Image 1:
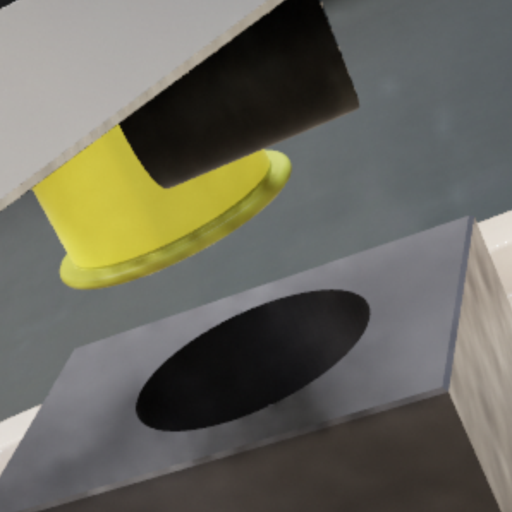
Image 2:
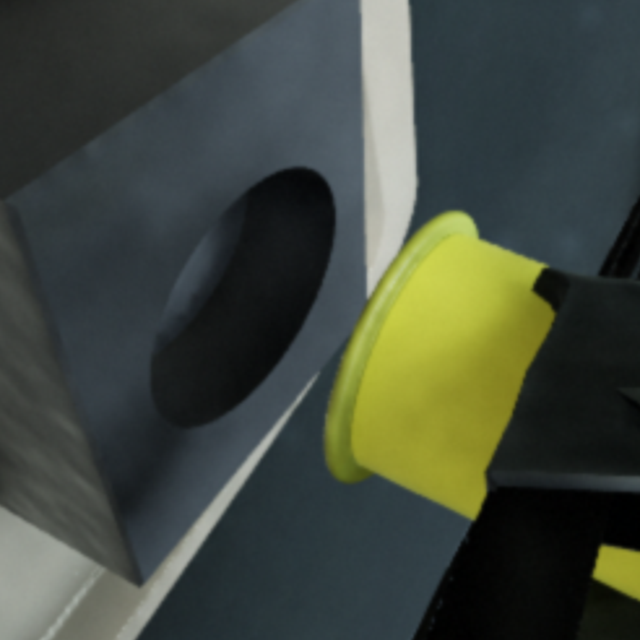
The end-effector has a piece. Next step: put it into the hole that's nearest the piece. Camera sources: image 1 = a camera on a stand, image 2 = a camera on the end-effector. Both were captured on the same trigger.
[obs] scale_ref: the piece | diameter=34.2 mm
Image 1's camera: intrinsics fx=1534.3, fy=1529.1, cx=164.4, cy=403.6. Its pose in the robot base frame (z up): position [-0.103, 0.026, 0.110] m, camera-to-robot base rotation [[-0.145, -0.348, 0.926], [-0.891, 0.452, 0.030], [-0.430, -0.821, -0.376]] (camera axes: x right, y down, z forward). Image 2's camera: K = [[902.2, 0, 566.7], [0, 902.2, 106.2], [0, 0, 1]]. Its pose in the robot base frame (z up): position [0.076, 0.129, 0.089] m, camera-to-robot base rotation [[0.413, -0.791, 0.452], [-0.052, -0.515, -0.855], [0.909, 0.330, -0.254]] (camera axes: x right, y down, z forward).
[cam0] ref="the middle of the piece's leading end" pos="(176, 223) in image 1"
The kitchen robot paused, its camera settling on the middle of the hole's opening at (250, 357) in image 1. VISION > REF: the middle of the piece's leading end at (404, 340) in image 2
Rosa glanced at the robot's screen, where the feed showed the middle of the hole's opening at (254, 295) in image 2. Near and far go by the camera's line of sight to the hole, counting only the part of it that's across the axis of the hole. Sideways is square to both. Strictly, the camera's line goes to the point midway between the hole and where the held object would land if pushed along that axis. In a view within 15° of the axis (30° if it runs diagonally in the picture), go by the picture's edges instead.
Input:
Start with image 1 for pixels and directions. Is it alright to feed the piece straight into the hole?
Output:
Not yet. Move the piece 1 mm right and 2 mm towards the camera. Then slide it straight in.
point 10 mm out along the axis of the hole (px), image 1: (220, 295)
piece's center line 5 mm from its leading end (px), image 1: (160, 191)
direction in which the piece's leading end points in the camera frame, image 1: [0.45, 0.82, 0.36]
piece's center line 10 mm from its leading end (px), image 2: (476, 371)
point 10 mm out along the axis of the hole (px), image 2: (319, 325)
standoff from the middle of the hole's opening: 21 mm
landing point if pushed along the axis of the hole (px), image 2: (263, 275)
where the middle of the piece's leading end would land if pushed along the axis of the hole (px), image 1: (241, 354)
